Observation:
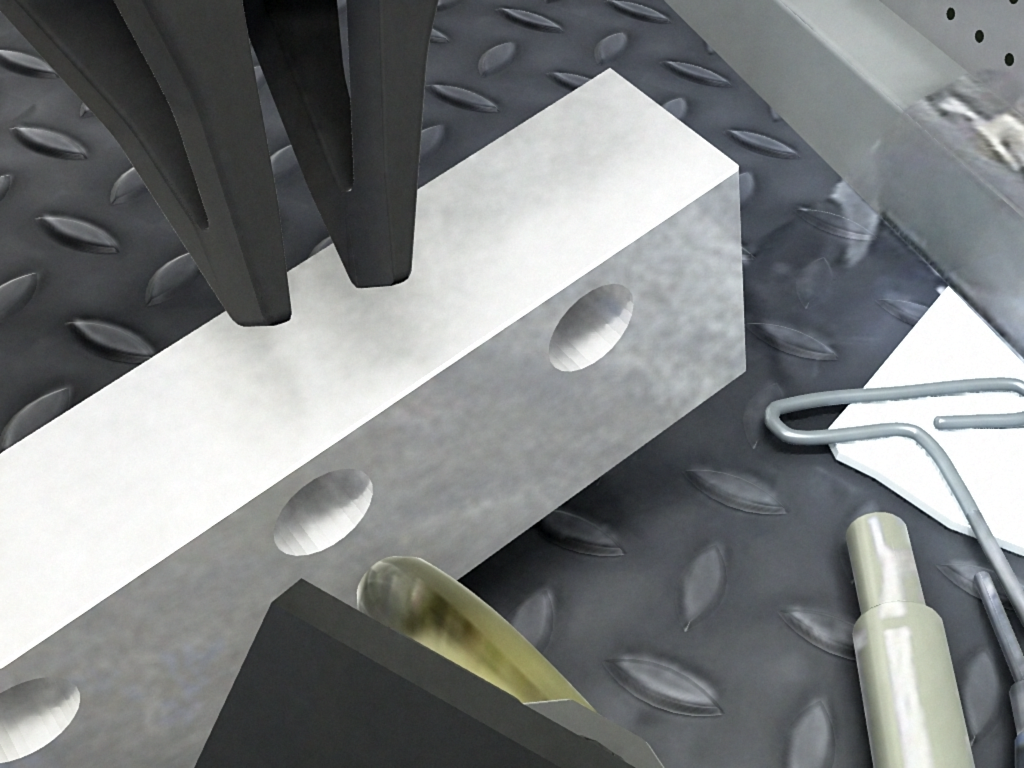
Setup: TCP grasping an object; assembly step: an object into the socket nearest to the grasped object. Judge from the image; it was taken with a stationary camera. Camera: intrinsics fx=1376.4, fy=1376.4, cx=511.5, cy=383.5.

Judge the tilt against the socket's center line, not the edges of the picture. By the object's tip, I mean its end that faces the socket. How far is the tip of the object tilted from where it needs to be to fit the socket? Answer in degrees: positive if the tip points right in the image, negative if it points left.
-7°
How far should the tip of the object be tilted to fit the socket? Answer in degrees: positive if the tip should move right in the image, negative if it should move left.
+7°
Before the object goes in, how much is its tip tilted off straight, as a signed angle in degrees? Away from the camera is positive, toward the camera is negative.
+4°
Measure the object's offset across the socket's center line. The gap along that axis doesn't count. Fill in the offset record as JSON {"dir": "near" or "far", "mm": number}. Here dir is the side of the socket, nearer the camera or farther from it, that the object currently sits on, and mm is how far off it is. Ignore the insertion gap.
{"dir": "far", "mm": 4.7}
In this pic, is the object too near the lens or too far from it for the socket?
Too far
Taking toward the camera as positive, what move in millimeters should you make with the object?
4.7 mm
